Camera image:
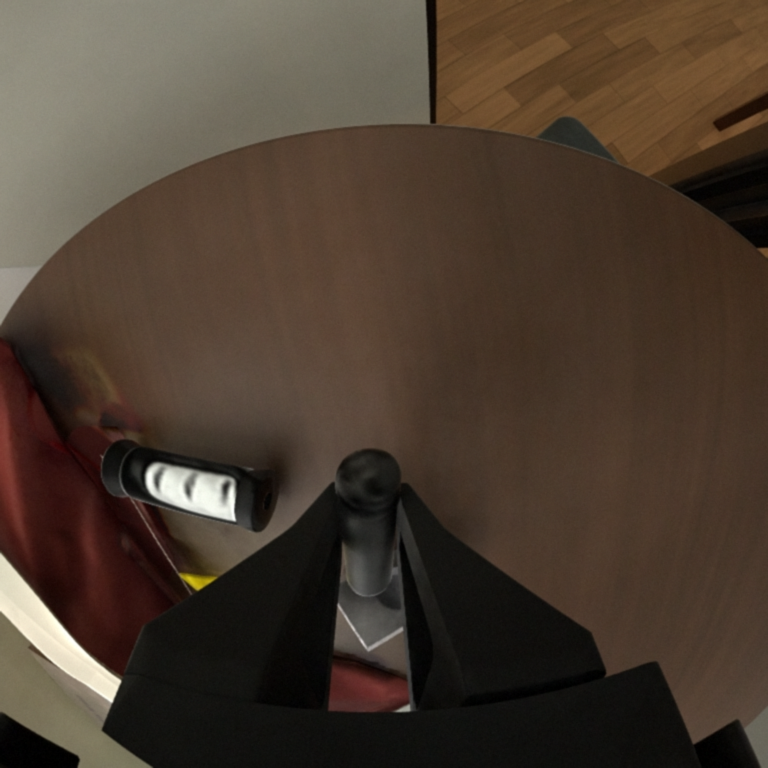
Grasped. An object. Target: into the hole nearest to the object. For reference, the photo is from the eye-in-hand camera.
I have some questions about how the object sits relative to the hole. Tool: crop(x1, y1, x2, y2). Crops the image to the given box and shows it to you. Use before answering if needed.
crop(270, 460, 470, 660)
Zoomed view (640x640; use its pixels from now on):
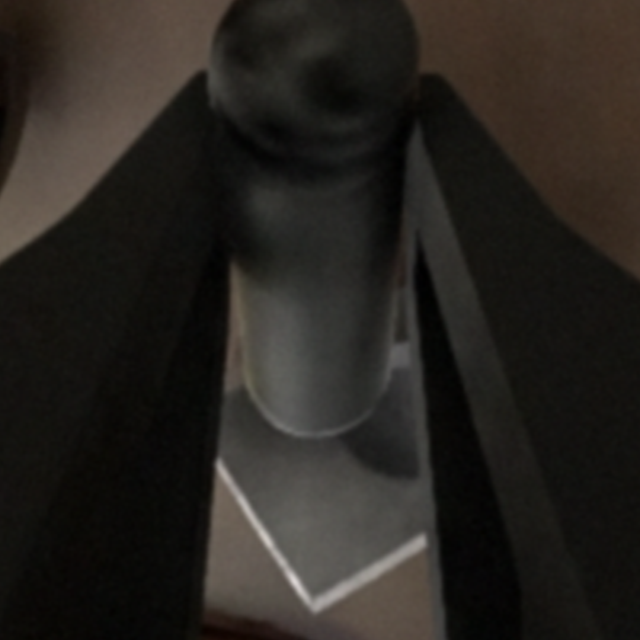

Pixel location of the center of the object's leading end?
(316, 388)

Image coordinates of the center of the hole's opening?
(410, 409)

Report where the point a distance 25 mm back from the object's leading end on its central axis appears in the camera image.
(312, 268)

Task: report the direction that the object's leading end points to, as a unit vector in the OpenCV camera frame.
[-0.02, 0.85, 0.52]

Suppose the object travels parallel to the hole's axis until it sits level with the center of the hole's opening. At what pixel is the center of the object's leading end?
(316, 394)

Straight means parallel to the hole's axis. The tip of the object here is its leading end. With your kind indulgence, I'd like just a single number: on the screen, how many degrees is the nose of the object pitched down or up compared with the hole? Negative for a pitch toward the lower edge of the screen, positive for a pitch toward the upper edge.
-15.0°

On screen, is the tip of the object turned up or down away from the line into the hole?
down

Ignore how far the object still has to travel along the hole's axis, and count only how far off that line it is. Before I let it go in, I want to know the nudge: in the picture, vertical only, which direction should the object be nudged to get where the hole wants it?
Down

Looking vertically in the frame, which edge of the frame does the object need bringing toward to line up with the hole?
The bottom edge

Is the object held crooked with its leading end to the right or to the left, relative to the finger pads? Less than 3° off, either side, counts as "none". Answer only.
none

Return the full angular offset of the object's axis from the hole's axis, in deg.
15.0
